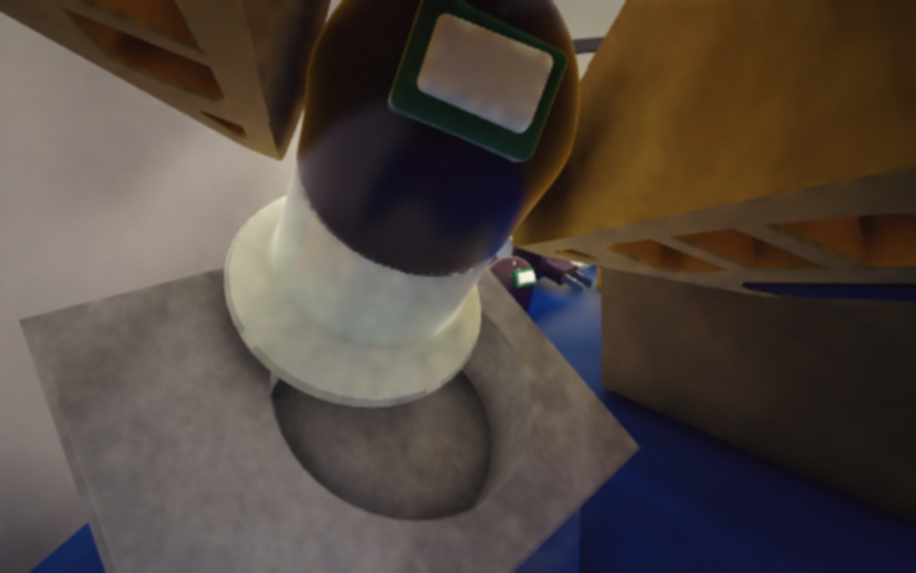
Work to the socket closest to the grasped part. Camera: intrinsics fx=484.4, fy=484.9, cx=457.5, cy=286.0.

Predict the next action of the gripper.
Swing the grasped part's tail end 4 deg left and 4 deg to the far side, pivoting on its leading end. Move the grasped part 15.3 mm right and 11.8 mm to the near side. Then guide it straight in.
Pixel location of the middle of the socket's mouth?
(412,377)
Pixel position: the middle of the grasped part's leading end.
(363,287)
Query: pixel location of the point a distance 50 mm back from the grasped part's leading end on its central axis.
(469,56)
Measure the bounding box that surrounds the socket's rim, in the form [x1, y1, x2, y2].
[270, 275, 532, 519]
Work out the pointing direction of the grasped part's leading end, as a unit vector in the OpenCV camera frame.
[-0.39, 0.55, 0.74]
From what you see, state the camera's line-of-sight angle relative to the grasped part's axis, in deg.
37 deg
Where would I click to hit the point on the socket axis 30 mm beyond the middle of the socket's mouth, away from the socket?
(470,275)
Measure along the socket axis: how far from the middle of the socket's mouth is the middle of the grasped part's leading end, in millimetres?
4.4 mm
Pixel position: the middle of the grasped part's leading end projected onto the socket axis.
(419,365)
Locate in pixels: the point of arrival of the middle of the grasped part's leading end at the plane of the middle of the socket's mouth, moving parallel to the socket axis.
(358,301)
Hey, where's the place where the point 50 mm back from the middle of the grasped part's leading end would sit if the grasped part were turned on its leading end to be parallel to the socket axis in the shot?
(448,32)
